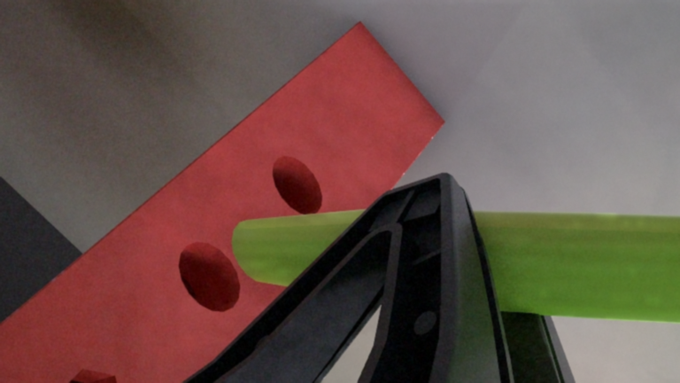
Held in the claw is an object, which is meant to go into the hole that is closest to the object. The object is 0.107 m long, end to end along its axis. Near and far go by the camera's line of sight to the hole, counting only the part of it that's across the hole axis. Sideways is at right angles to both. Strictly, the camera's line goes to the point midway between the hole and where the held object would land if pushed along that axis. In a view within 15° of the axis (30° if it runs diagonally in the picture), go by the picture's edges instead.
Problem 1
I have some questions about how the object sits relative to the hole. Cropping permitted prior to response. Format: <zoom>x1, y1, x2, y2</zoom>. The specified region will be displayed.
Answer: <zoom>140, 163, 360, 383</zoom>
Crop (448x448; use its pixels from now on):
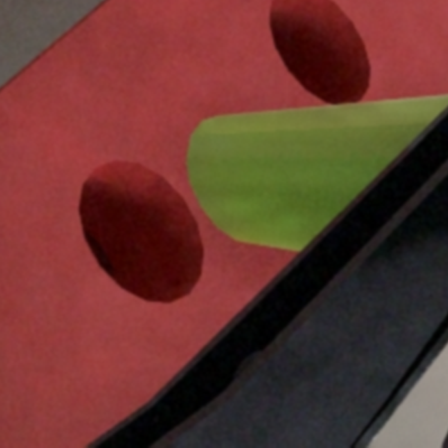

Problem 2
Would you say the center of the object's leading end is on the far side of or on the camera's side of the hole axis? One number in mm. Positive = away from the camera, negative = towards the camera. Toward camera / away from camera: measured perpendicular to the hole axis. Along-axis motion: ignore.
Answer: 0.3

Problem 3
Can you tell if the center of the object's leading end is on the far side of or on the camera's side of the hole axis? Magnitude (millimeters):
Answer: far side, 0.3 mm

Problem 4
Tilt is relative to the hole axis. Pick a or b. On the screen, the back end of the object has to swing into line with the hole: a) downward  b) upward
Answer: b

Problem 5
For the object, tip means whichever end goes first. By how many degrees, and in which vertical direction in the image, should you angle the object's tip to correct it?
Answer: 15° down

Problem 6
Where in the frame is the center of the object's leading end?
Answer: (223,179)

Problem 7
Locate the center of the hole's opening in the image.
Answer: (142,231)

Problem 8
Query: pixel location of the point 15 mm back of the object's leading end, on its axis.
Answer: (290,182)

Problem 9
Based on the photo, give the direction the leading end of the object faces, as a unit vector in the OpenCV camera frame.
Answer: [-0.60, 0.06, 0.80]

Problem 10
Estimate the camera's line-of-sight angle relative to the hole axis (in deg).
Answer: 23°

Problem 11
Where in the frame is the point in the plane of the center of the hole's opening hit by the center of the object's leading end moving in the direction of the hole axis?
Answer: (142,225)
